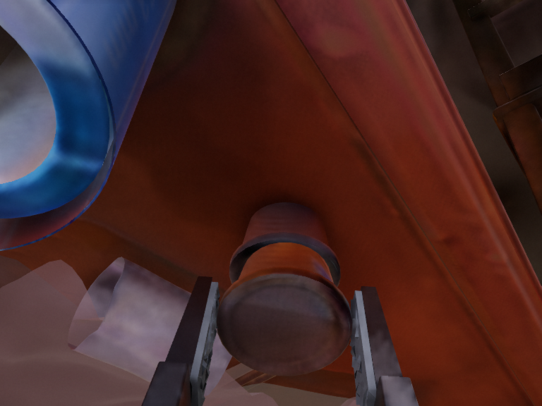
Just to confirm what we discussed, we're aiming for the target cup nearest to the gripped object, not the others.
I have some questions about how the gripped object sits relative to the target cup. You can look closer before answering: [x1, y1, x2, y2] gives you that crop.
[110, 126, 390, 406]
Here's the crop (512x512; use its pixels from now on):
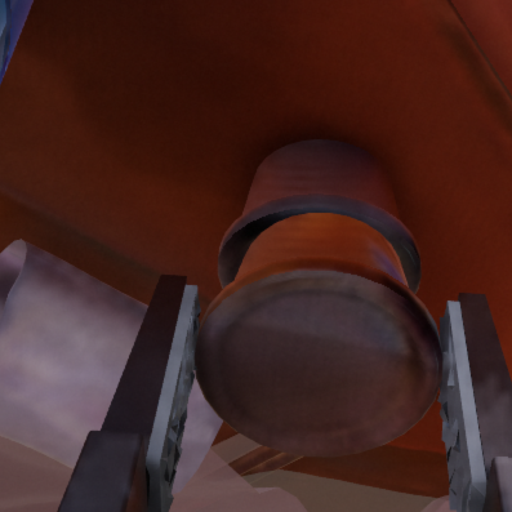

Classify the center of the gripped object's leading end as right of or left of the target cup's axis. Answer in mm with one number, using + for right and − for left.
1

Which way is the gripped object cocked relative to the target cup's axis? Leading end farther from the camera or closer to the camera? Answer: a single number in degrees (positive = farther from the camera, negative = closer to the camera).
14

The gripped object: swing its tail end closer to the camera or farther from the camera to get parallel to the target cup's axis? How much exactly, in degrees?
farther, 14°

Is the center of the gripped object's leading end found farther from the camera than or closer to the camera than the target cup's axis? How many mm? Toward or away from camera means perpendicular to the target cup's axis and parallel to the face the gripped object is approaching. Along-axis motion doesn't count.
closer, 12 mm

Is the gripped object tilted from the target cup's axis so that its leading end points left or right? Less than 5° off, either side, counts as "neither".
neither

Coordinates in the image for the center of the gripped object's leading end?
(321, 276)

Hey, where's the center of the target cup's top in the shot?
(318, 279)

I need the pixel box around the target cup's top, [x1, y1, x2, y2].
[217, 211, 421, 337]

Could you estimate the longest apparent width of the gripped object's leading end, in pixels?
161 px

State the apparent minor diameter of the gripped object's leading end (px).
128 px

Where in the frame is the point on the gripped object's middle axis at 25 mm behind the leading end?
(317, 370)

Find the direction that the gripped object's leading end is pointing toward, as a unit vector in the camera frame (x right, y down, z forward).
[0.05, -0.50, 0.86]

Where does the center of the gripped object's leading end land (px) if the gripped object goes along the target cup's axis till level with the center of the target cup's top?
(322, 242)

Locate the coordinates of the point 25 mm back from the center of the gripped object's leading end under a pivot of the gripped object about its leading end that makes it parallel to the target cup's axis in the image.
(318, 394)

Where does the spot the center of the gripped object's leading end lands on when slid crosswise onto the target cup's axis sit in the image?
(317, 312)
